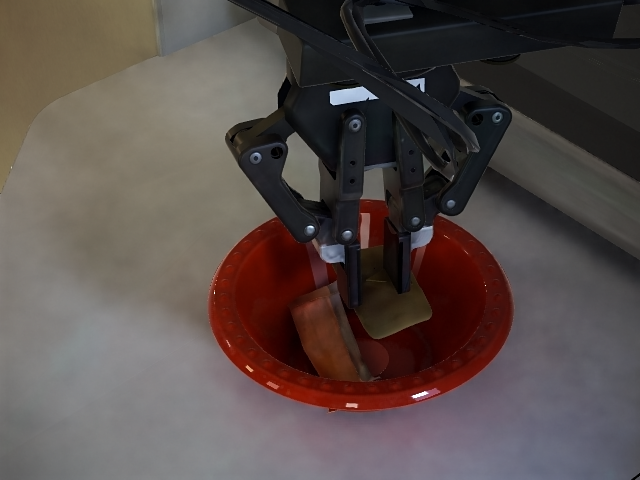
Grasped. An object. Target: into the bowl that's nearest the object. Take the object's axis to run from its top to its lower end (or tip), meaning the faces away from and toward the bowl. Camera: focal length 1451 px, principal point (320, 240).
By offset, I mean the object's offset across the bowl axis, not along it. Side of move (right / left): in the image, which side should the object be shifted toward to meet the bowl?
Left
